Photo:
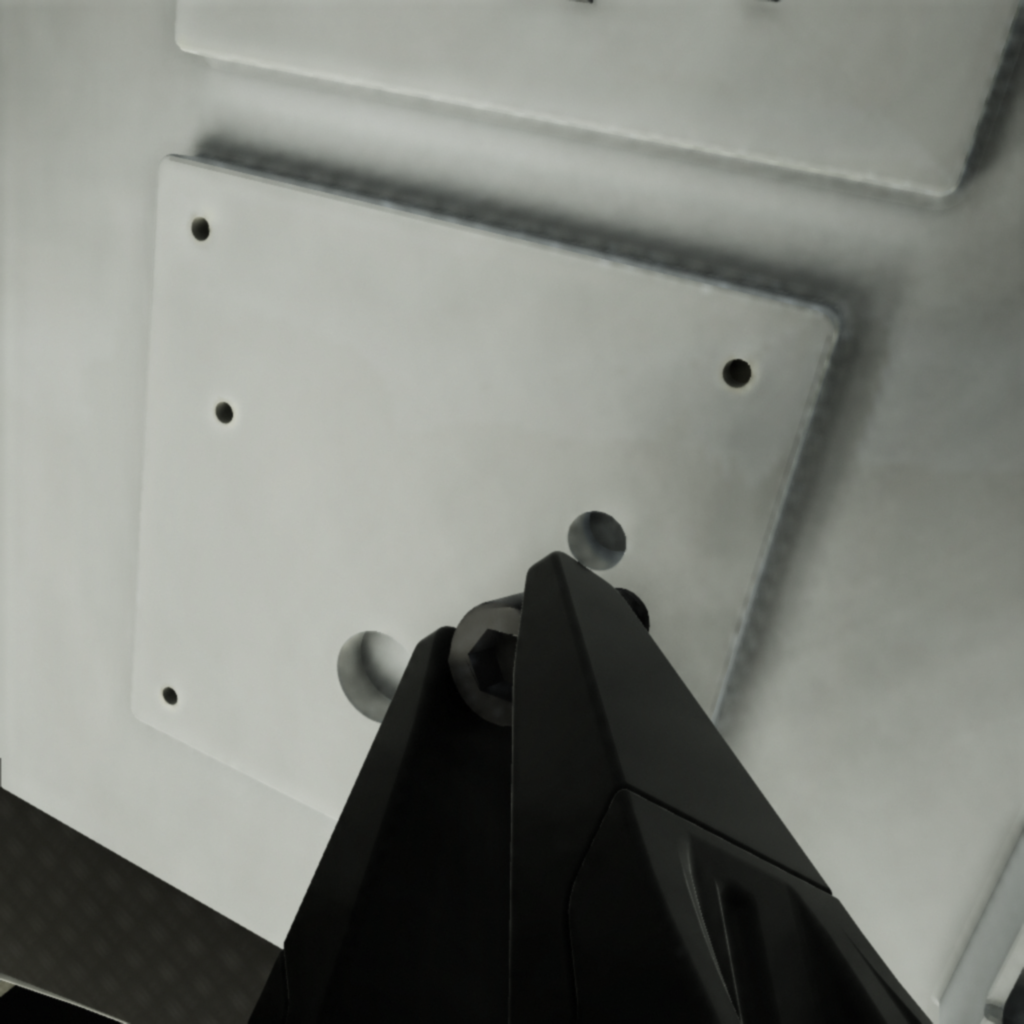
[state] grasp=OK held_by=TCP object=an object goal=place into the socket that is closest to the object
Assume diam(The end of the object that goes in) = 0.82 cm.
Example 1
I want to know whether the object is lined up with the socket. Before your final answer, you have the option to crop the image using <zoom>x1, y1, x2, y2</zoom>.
<zoom>490, 430, 820, 760</zoom>
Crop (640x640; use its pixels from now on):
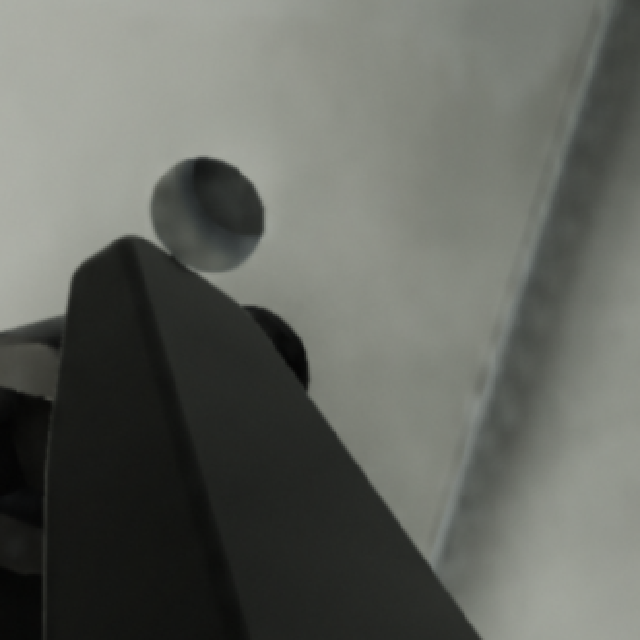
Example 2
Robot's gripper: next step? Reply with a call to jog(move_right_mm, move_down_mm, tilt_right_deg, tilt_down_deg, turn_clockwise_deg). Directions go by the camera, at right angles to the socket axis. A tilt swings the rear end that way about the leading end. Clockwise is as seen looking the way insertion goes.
jog(-9.7, -3.7, 9, 10, 0)
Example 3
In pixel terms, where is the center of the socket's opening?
(206, 215)
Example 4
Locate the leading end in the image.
(252, 367)
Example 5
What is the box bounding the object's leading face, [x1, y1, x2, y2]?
[196, 304, 310, 430]
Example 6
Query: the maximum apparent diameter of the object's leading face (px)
129
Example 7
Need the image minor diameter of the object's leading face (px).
112
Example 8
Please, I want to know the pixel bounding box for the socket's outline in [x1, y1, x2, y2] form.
[152, 158, 262, 271]
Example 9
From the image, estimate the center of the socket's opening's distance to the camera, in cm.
13.7 cm
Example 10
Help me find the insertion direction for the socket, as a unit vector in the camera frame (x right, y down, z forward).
[0.41, -0.25, 0.87]
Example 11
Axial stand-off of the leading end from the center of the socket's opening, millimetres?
18.4 mm
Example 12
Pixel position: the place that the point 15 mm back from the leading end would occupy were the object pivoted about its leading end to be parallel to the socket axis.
(172, 459)
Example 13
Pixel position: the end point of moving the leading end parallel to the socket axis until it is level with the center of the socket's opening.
(329, 279)
